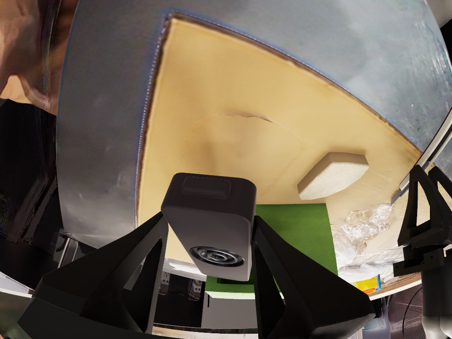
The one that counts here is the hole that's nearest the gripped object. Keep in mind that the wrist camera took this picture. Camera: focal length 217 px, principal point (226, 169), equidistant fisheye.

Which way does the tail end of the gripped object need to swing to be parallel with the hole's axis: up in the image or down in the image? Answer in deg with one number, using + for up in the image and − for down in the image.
-1

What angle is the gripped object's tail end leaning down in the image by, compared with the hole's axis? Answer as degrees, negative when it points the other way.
-1

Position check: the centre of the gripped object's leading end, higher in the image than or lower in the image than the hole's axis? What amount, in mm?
Higher, 4 mm

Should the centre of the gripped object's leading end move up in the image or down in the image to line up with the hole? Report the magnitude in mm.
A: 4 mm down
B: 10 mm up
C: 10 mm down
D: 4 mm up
A

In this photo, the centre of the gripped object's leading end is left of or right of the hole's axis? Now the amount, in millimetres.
Left, 13 mm

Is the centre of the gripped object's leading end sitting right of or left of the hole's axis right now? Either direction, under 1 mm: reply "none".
Left

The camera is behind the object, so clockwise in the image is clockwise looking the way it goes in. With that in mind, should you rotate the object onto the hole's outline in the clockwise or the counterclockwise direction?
Rotate it in the counterclockwise direction.

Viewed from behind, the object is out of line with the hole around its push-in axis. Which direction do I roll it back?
Counterclockwise

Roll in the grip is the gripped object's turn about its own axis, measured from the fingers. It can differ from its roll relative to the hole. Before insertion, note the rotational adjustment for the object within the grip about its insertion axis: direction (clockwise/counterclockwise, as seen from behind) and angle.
Counterclockwise, 10°

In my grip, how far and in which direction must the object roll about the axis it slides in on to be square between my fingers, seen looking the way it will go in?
10° counterclockwise
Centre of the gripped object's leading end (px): (227, 269)
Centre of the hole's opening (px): (241, 273)
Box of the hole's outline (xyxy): [216, 262, 265, 284]
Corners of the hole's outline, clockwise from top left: (218, 262), (265, 262), (265, 284), (216, 283)
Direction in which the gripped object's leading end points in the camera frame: [0.09, 0.66, 0.74]
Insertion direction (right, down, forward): [0.07, 0.65, 0.76]

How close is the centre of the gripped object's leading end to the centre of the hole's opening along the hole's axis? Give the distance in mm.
Unclear from nearly end-on: roughly 0 to 10 mm. A side view would help.
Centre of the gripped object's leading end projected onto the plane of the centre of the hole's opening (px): (227, 270)
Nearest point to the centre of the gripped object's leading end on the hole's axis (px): (241, 272)
